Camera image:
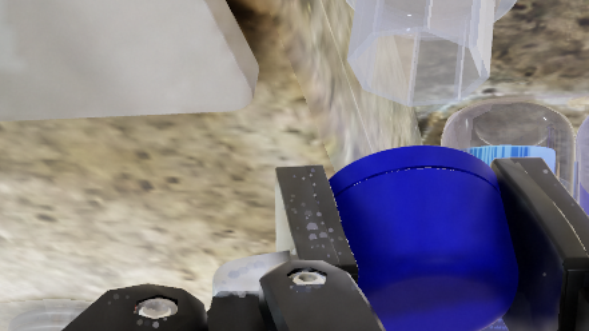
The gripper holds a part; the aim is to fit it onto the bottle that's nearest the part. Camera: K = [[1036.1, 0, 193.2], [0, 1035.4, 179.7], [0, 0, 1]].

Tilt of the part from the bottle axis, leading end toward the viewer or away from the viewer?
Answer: away
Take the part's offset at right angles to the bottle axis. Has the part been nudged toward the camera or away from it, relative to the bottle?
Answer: Away from it
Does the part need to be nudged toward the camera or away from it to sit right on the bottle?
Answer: Toward it
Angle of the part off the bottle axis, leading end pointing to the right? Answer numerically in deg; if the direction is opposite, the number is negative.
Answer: -13
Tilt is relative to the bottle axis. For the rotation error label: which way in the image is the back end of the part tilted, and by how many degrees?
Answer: Right, 13°
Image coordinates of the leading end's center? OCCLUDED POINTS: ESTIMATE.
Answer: (405, 199)
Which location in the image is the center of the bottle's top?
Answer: (417, 68)
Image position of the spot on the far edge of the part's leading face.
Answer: (401, 246)
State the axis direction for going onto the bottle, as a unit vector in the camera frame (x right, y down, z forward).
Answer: [0.20, -0.87, 0.46]
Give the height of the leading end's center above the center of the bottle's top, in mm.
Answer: 24.4
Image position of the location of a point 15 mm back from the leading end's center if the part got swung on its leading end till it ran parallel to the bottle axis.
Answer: (395, 283)
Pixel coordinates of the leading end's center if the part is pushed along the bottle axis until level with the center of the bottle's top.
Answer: (419, 75)
